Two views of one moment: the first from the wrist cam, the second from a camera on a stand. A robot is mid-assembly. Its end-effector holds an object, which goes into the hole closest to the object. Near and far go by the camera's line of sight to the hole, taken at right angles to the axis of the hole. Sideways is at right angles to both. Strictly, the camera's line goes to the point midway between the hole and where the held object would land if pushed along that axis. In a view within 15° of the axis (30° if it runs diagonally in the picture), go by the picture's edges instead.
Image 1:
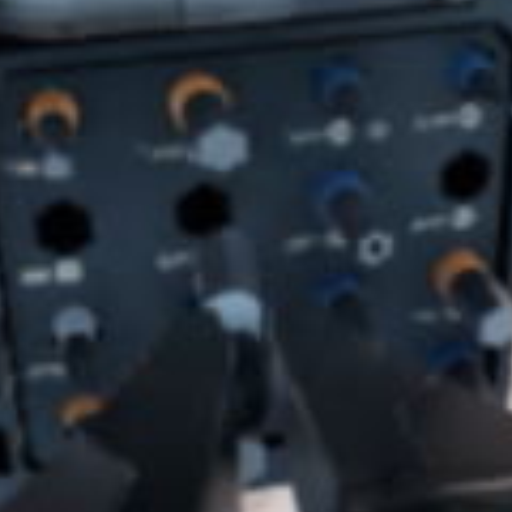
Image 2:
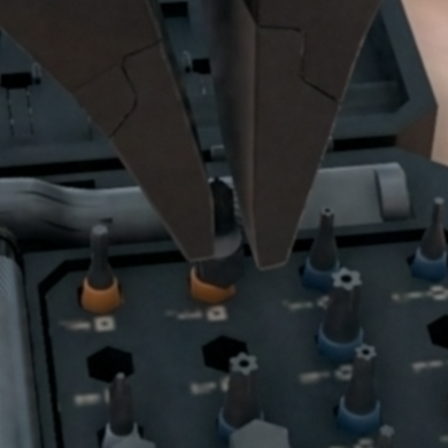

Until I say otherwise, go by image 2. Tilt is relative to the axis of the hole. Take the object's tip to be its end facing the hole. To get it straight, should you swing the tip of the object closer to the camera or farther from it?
closer
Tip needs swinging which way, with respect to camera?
Toward the camera.
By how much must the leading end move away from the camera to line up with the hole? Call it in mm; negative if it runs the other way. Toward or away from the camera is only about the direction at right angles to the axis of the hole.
-3.0
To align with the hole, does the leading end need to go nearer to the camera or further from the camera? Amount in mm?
nearer, 3.0 mm
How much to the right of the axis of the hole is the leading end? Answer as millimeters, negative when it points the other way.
-1.1
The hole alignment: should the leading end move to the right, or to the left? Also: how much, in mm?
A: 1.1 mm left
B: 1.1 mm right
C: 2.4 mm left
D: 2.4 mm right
B
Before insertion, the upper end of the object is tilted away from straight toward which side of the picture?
Left
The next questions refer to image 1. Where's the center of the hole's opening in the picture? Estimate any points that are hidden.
(204, 212)
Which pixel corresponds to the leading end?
(222, 247)
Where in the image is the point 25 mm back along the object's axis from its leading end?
(249, 427)
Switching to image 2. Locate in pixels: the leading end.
(221, 271)
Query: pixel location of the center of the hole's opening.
(226, 354)
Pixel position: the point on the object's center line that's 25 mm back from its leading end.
(217, 184)
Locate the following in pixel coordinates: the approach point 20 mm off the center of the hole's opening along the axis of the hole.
(229, 262)
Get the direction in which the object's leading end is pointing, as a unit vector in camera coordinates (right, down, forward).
[0.03, 0.46, 0.89]
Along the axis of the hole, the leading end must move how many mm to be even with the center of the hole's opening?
15.2 mm
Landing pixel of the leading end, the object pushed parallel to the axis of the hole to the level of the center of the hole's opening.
(219, 339)
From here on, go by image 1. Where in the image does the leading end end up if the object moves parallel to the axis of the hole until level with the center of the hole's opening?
(199, 190)
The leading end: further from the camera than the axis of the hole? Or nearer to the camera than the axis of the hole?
nearer
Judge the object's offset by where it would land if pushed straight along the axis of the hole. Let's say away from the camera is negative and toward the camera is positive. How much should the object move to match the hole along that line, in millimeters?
-3.2 mm
